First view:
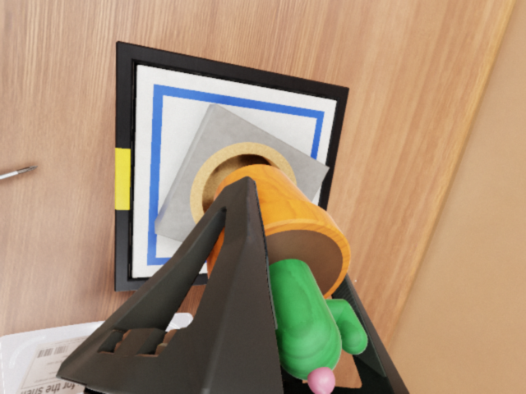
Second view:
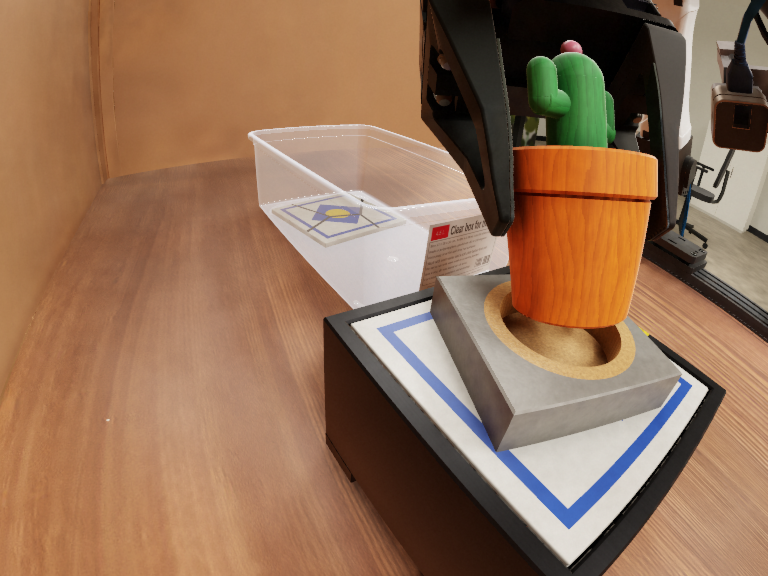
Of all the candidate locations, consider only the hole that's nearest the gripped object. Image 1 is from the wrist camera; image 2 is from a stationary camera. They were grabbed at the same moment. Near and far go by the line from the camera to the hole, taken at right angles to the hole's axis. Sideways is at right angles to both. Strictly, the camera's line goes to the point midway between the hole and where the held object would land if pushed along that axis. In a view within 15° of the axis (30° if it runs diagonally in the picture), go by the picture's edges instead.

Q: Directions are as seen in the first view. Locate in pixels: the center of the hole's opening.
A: [247, 198]

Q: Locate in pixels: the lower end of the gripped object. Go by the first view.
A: [254, 199]

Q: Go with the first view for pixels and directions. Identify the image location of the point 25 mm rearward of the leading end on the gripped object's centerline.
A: [265, 228]

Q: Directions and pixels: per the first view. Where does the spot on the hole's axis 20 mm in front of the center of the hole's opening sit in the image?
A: [258, 209]

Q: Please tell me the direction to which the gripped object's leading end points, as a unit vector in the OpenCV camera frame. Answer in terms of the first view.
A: [-0.23, -0.55, 0.80]

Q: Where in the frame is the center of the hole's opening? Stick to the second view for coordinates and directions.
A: [562, 321]

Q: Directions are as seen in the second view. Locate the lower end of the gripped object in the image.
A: [569, 308]

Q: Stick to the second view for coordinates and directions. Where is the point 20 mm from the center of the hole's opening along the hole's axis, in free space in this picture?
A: [579, 277]

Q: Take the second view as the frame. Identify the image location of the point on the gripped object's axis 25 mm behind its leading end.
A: [575, 241]

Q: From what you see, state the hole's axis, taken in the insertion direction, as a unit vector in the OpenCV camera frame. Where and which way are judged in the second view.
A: [-0.08, 0.84, 0.53]

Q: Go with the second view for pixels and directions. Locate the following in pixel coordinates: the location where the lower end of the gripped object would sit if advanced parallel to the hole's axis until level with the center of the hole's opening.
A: [563, 325]

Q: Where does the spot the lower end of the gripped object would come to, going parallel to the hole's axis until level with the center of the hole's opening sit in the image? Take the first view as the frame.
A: [249, 195]

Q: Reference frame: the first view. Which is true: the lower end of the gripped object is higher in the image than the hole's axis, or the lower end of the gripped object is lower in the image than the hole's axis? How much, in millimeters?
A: higher, 1.4 mm

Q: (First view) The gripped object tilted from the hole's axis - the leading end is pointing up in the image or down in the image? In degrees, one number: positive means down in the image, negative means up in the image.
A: -17

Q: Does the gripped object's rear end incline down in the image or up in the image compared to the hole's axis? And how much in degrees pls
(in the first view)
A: down, 17°
